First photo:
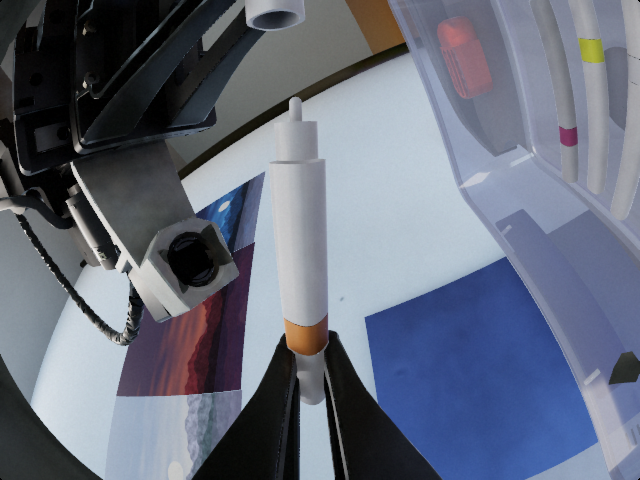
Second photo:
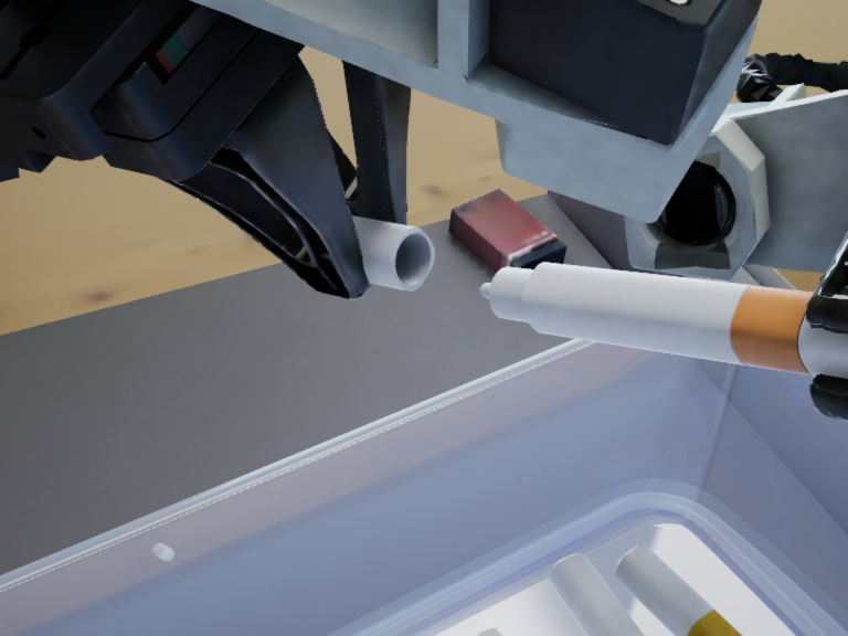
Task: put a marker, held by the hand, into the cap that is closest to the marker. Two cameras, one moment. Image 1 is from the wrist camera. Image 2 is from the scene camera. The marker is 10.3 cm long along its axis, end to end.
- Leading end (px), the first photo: (295, 96)
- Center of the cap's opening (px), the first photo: (276, 20)
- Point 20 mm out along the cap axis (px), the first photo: (283, 97)
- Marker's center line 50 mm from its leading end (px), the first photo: (304, 283)
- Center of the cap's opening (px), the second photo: (413, 259)
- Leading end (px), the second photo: (481, 289)
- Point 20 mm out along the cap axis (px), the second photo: (486, 274)
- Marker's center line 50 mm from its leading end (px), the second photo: (698, 318)
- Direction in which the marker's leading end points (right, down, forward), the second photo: [-0.73, -0.12, 0.67]
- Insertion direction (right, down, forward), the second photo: [-0.74, -0.18, 0.65]
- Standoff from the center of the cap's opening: 20.0 mm
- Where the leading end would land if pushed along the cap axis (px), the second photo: (408, 274)
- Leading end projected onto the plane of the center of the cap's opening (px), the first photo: (287, 21)

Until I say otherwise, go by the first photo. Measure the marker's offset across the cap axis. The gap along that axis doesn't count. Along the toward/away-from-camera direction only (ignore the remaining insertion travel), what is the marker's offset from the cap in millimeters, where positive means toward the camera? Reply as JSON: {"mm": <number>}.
{"mm": -1.7}

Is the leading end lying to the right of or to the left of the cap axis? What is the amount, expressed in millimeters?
Right, 2.7 mm

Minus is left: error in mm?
2.7 mm

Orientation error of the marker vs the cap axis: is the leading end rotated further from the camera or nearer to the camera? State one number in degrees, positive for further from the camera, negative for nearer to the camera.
0

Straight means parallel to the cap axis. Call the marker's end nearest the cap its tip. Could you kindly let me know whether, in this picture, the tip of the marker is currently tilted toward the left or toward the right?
The tip is tilted toward the right.
